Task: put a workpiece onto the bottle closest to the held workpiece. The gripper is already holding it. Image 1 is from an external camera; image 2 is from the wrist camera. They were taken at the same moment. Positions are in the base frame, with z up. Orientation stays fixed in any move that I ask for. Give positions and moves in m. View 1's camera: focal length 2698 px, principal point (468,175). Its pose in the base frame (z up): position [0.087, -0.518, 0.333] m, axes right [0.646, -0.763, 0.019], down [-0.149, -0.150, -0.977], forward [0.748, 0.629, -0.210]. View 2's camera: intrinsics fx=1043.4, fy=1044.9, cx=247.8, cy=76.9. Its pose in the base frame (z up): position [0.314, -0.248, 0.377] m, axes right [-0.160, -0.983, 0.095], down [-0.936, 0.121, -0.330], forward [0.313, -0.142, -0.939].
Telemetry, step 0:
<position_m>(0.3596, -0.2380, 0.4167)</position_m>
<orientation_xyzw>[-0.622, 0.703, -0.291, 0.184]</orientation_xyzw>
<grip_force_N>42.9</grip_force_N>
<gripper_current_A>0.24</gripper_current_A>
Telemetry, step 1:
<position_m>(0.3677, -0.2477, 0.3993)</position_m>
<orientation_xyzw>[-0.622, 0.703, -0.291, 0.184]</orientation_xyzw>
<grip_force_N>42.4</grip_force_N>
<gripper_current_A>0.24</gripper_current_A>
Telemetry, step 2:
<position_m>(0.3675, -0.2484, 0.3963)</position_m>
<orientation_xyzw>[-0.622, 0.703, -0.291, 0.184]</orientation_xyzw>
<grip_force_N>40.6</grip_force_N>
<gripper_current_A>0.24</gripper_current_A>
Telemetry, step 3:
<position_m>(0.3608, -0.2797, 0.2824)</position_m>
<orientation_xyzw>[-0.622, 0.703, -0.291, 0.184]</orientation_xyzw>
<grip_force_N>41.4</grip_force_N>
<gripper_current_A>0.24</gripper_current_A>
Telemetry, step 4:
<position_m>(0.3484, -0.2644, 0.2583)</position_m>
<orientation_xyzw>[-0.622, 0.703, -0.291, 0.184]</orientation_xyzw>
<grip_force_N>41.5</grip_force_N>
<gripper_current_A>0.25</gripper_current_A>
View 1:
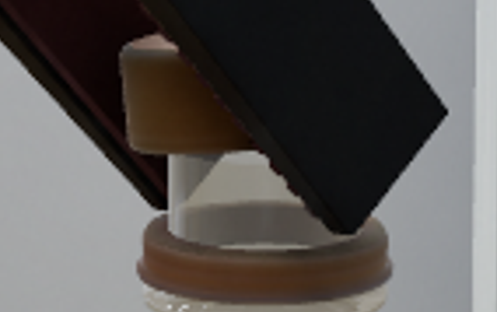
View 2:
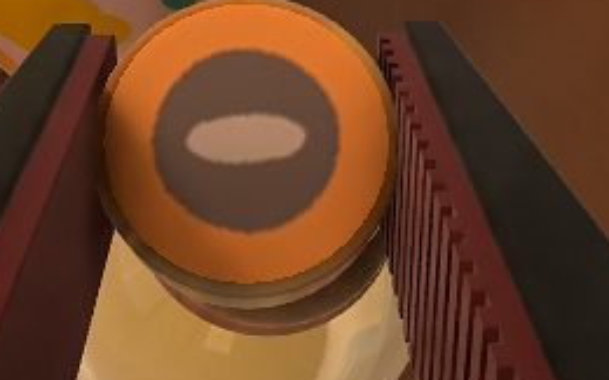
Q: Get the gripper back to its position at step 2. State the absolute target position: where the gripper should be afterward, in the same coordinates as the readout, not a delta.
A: (0.3675, -0.2484, 0.3963)
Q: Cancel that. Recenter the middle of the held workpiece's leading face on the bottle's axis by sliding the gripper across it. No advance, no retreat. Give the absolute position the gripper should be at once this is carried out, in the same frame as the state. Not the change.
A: (0.3476, -0.2685, 0.2583)
